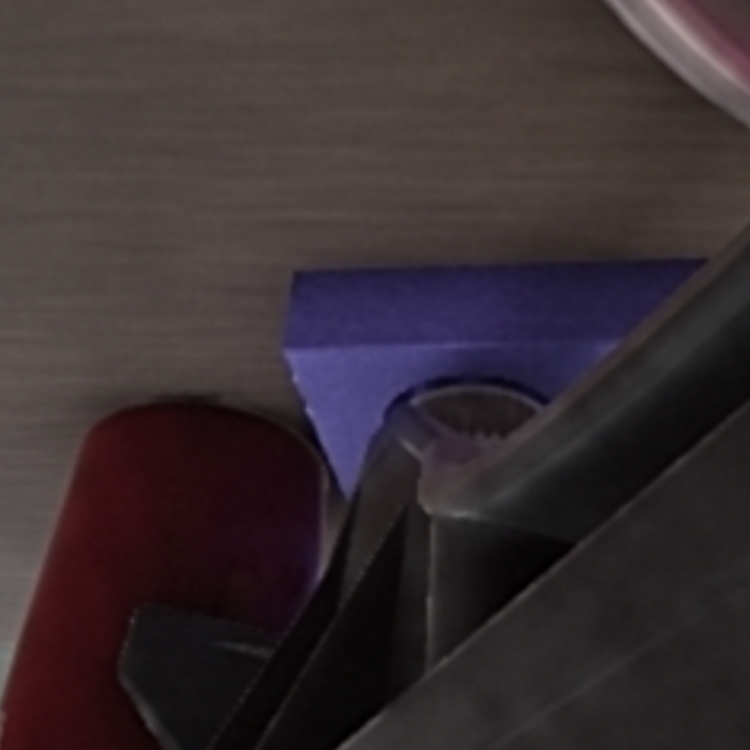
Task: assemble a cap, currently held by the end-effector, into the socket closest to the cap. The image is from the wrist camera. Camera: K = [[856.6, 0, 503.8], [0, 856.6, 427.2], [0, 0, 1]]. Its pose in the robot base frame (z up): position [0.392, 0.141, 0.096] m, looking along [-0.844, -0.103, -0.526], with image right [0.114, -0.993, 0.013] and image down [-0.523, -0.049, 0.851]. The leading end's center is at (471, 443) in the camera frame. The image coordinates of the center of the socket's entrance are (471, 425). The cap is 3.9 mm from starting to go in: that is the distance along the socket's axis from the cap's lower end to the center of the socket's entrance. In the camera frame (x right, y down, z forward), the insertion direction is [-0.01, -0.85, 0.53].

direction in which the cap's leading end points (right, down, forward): [-0.04, -0.77, 0.64]
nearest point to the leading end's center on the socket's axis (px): (471, 444)
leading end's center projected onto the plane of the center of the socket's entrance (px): (471, 423)
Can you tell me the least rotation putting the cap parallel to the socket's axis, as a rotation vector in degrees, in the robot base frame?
[0, -8, 0]
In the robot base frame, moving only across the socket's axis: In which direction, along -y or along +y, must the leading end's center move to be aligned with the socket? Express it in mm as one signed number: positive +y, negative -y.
-0.1
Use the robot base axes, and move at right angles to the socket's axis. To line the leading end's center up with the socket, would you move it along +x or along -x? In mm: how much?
0.6 mm -x
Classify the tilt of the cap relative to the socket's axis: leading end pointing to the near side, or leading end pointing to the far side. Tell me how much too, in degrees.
8° to the far side
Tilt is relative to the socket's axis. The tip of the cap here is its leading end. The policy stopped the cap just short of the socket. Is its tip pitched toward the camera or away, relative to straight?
Its tip is pitched away from the camera.
